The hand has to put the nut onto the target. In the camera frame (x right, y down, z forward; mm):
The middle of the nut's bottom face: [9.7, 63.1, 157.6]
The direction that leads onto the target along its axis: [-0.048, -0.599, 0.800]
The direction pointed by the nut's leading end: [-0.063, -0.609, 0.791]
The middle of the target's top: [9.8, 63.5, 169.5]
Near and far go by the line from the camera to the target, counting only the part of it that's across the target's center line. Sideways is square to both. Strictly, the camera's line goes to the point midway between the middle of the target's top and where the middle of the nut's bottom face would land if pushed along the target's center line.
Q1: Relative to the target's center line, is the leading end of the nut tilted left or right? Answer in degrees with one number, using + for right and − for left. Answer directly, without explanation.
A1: -1
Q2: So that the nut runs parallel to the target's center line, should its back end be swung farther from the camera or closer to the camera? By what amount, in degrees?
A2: Closer, 1 degree
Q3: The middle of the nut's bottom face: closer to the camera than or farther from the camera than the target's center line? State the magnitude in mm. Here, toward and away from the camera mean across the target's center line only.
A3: Closer, 7.4 mm
